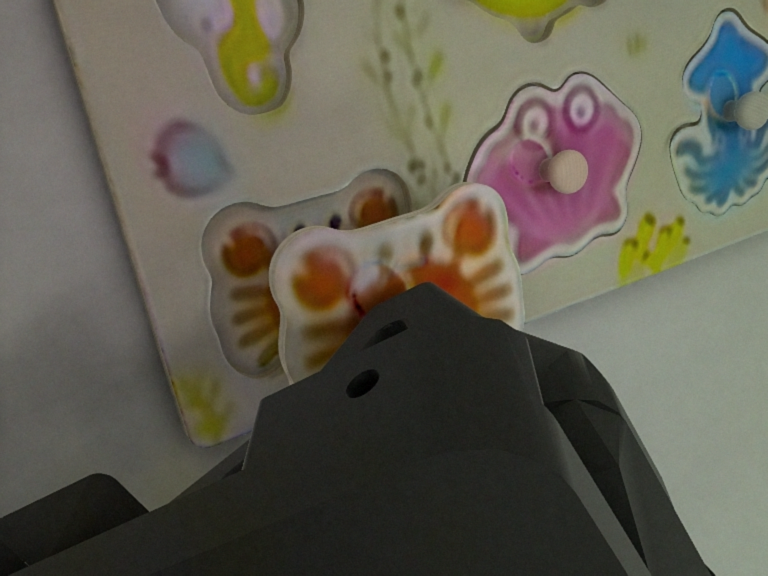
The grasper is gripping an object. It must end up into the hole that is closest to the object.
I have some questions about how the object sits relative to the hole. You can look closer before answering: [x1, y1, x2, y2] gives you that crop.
[90, 20, 550, 480]
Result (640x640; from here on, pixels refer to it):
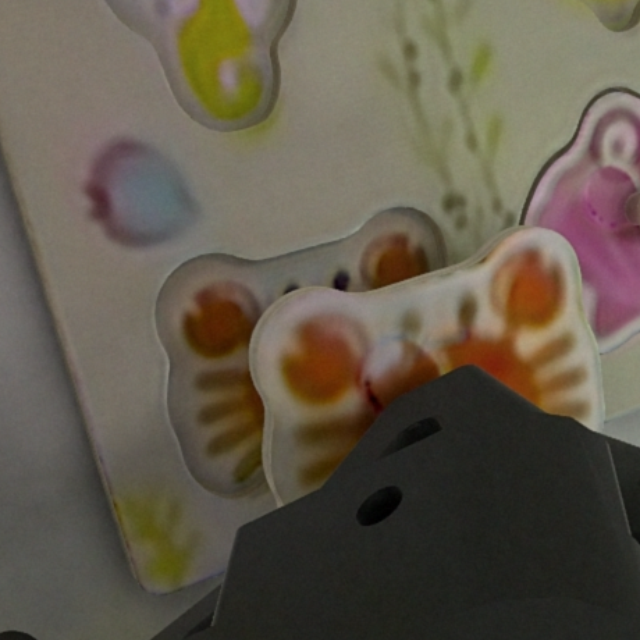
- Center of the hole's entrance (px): (323, 349)
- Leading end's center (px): (433, 389)
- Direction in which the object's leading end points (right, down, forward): [-0.45, -0.21, 0.87]
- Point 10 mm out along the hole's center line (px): (347, 359)
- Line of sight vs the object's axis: 31°
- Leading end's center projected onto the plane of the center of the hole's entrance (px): (345, 353)

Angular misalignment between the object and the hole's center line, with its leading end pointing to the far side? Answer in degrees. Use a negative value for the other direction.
1

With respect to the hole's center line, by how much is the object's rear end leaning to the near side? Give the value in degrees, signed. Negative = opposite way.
1

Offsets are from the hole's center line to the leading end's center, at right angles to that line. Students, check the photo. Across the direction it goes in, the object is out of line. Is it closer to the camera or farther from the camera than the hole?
Farther
